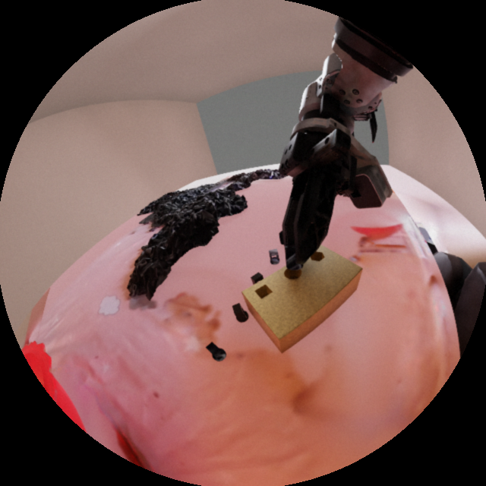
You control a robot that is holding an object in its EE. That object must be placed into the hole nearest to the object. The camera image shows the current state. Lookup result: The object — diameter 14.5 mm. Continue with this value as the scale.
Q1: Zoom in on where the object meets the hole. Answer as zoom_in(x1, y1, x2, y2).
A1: zoom_in(250, 220, 350, 320)
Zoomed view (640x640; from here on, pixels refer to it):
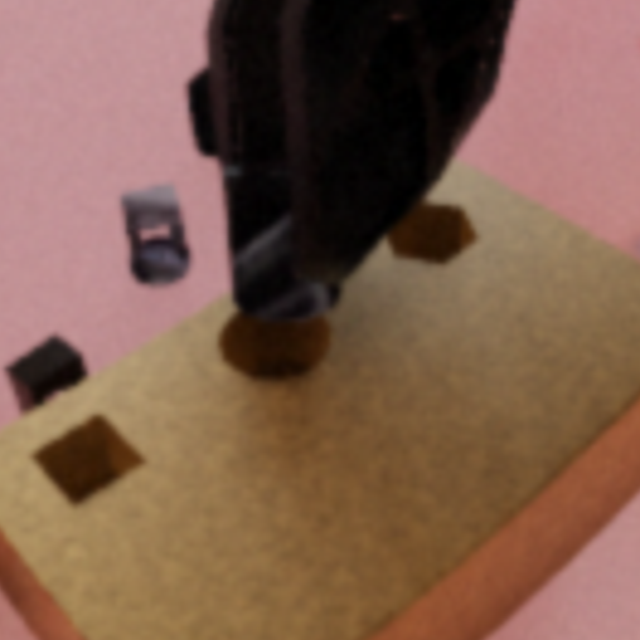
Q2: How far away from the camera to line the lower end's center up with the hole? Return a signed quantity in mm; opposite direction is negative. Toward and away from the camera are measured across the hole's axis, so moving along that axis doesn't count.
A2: -1.1
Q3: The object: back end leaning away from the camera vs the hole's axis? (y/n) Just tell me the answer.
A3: yes
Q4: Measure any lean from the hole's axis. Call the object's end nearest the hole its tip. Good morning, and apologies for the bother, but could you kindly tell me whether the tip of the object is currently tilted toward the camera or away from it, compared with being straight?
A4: Toward
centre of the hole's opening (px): (275, 338)
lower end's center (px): (288, 316)
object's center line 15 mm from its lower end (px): (281, 204)
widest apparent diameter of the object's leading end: 98 px
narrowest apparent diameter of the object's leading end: 26 px
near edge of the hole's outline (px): (277, 380)
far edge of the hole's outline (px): (272, 298)
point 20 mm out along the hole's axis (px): (265, 221)
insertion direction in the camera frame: [0.24, 0.82, 0.53]
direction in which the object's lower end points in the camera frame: [0.12, 0.99, 0.08]
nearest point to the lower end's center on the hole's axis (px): (274, 323)
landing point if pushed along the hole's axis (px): (289, 330)
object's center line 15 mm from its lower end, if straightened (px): (282, 228)
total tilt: 28 degrees
